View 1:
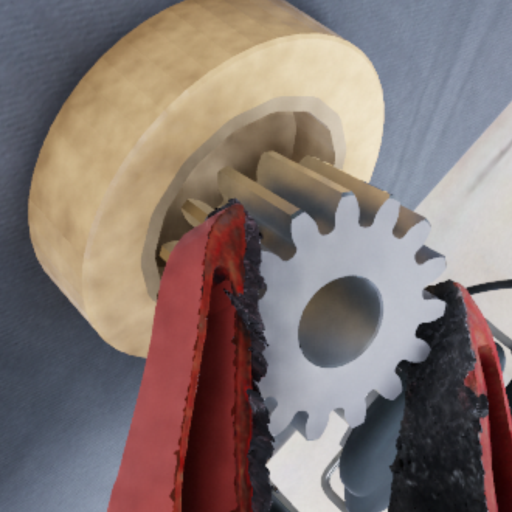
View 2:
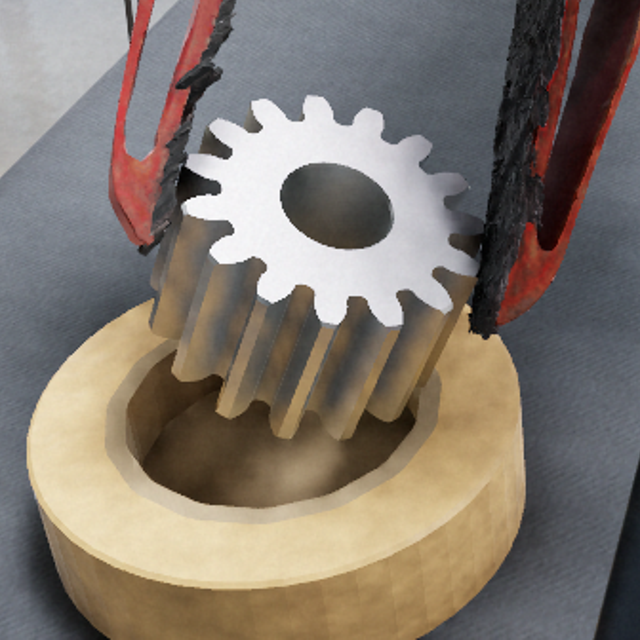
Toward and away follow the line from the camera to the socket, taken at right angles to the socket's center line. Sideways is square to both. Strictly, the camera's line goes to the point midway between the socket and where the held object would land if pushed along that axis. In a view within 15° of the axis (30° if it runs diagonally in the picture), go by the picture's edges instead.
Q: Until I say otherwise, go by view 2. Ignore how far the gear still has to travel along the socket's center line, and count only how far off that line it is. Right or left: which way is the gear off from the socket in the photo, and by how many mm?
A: Right, 4.9 mm
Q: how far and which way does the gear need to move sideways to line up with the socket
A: 4.9 mm left
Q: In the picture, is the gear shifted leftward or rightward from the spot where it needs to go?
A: It's shifted rightward.
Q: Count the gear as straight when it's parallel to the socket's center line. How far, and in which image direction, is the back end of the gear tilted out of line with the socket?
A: 19° to the right
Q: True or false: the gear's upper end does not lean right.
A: false
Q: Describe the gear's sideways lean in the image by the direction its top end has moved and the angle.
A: Right, 19°
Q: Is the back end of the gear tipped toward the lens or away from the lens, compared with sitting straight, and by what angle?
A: Toward the lens, 16°
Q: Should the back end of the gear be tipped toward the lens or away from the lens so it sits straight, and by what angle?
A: Away from the lens, 16°
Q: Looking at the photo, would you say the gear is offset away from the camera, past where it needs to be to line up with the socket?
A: Yes
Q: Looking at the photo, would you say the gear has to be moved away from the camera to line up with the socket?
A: No
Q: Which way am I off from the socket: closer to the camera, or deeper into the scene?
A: Deeper into the scene.
